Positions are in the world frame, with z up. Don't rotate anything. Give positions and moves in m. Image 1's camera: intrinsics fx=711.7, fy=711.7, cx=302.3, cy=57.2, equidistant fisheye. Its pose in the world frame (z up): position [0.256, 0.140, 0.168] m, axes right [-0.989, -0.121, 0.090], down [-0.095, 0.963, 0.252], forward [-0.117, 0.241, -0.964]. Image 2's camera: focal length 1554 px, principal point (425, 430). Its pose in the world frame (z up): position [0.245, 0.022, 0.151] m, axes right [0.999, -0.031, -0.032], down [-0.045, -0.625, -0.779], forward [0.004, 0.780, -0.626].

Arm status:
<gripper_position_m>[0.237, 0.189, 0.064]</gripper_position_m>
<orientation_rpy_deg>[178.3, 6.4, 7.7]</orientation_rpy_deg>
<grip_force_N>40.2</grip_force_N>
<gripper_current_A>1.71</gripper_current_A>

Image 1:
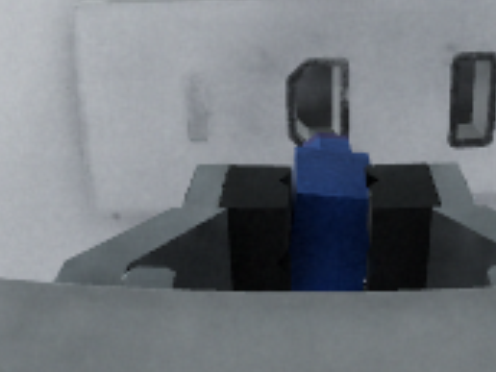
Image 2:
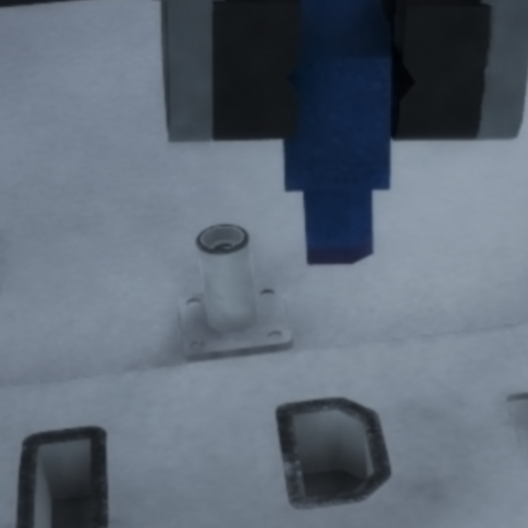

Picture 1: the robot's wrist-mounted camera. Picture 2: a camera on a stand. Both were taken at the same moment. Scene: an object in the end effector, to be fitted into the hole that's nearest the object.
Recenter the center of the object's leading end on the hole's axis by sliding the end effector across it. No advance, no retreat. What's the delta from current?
[-0.003, -0.003, 0.000]
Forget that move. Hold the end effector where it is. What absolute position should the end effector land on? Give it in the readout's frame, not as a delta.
[0.237, 0.189, 0.064]
